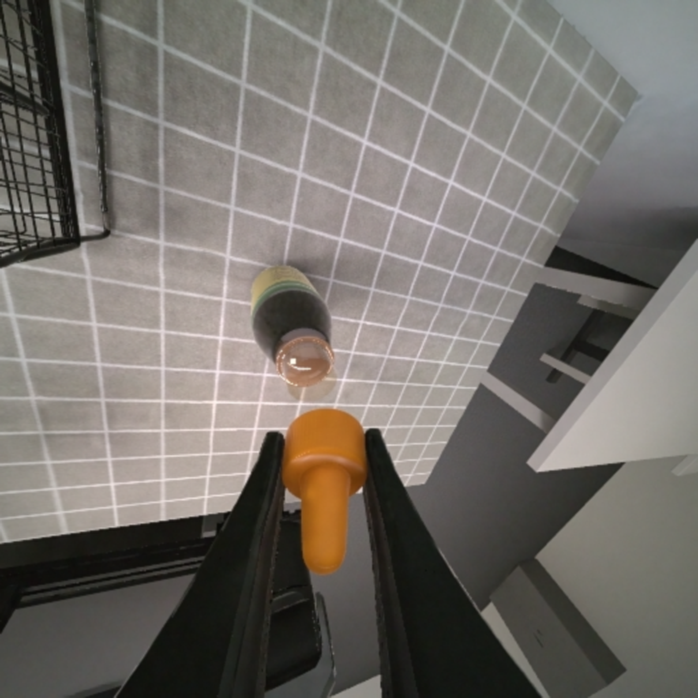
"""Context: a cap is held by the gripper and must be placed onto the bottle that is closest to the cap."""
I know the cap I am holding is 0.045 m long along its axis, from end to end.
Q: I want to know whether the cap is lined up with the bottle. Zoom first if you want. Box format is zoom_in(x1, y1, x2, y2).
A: zoom_in(150, 340, 470, 660)
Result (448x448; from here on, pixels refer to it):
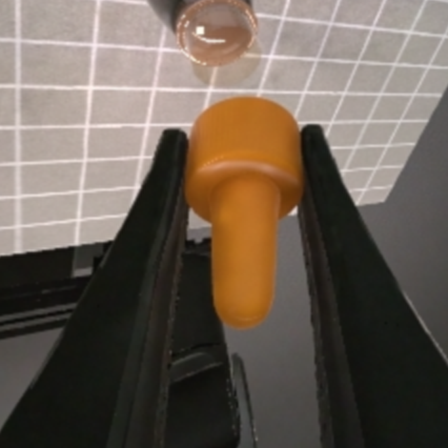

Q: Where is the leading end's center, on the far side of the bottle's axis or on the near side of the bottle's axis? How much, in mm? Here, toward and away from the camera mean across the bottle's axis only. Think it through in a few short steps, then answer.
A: Leading end at (245,137), bottle at (219,36)
Gap along the axis ≈ 43.8 mm
Pushed straight on, it lands at (219,53)
Its miss has a component of 15.9 px to the far side
Scale that way ≈ 2.15 px/mm
Offset = 15.9 / 2.15 = 7.4 mm
So: 7.4 mm to the far side

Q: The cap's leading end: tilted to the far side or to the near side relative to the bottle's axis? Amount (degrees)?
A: 4° to the far side

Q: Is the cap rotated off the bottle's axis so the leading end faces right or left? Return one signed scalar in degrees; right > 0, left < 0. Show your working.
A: Leading end at (245,137)
30 mm back along its center line: (244,243)
If it were straight, that would be at (277,237)
The difference has a component of 33.4 px left
At about 4.71 px/mm, that's 33.4 / 4.71 = 7.1 mm
Its tail end leans asin(7.1 / 30) = 14° that way, so its leading end points right
So: 14

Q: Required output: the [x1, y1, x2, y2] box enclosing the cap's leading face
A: [190, 94, 299, 173]

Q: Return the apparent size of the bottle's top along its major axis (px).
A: 69

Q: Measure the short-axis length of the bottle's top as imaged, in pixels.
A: 56

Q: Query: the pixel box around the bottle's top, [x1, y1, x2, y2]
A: [184, 6, 252, 65]

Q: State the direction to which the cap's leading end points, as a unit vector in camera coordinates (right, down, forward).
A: [-0.07, -0.47, 0.88]

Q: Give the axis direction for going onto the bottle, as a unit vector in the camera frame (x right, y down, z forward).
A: [-0.31, -0.46, 0.83]

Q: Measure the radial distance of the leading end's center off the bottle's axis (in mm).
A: 7.8
